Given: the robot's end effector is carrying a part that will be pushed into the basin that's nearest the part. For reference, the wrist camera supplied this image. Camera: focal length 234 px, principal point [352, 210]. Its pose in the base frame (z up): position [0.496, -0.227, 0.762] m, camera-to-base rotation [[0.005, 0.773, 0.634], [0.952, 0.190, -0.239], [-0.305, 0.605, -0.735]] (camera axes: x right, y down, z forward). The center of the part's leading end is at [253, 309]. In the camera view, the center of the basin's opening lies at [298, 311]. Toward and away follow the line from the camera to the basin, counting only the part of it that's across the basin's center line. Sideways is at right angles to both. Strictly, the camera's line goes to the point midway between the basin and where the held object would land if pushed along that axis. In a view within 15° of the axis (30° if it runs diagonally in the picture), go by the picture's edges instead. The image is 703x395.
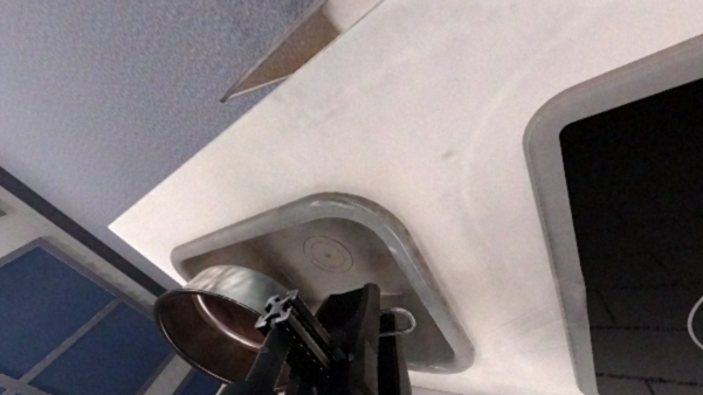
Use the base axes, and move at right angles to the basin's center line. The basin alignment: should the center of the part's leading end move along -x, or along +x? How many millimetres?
+x, 30.0 mm
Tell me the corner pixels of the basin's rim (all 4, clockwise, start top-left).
[166, 263], [362, 203], [469, 374], [275, 350]
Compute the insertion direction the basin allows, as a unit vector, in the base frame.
[0.00, 0.00, -1.00]
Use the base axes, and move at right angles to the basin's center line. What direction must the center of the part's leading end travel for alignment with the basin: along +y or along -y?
+y
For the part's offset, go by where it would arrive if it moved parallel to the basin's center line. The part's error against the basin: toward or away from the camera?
Toward
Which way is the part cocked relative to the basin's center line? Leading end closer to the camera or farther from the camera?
Farther
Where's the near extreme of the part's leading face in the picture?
[269, 275]
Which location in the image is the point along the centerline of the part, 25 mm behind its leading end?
[230, 343]
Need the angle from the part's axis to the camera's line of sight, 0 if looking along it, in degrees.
61°
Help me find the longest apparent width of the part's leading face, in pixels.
122 px
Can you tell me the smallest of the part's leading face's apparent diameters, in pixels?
67 px
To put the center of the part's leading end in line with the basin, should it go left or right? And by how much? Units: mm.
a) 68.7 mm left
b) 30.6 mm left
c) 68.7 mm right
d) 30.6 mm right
d
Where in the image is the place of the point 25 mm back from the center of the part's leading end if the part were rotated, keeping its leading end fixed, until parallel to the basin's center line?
[229, 345]
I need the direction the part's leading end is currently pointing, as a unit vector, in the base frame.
[0.17, -0.10, -0.98]
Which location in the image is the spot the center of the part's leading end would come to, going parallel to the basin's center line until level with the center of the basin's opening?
[269, 285]
